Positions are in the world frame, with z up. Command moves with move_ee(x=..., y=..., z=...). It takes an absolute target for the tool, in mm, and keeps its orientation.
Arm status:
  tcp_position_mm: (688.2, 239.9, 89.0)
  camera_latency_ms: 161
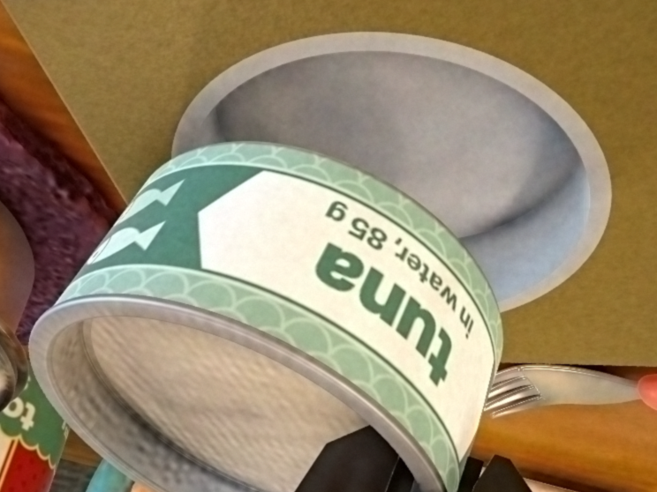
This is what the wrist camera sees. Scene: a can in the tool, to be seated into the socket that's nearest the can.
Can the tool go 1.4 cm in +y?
move_ee(x=688.2, y=253.9, z=89.0)

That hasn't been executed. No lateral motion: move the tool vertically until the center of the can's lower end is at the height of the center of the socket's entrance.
move_ee(x=688.2, y=239.9, z=70.5)

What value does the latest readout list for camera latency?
161 ms
